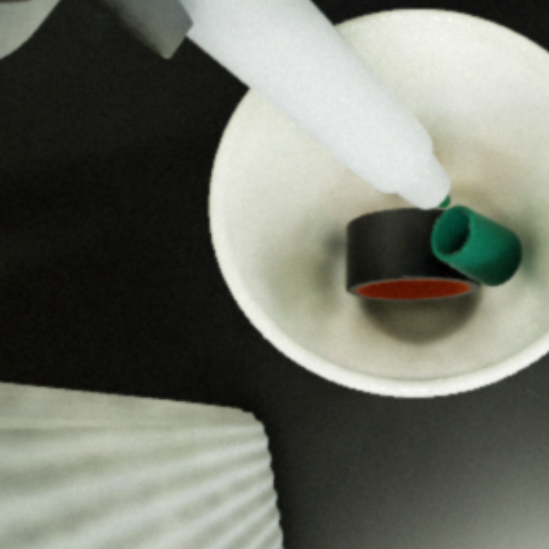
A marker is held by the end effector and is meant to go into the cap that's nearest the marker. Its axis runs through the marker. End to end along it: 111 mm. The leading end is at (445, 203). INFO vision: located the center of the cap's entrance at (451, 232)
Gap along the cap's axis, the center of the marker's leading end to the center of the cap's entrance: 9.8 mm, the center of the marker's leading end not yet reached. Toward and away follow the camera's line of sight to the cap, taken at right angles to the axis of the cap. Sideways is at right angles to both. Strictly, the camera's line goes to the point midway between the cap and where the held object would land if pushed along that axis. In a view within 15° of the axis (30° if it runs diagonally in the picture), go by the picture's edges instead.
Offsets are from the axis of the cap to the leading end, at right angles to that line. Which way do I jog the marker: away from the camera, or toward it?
away
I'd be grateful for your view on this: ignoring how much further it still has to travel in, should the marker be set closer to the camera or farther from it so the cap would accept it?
farther
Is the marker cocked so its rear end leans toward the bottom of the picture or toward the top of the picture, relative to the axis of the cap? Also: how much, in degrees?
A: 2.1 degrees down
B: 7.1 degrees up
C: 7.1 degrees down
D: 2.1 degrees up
B
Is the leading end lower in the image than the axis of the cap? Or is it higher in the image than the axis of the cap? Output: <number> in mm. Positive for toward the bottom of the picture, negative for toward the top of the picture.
-5.8
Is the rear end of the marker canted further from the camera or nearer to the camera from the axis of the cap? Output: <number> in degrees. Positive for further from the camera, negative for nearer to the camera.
-7.6
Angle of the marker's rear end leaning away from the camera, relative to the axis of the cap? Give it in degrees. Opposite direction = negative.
-7.6
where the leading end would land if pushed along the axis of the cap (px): (468, 217)
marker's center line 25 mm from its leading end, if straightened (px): (375, 158)
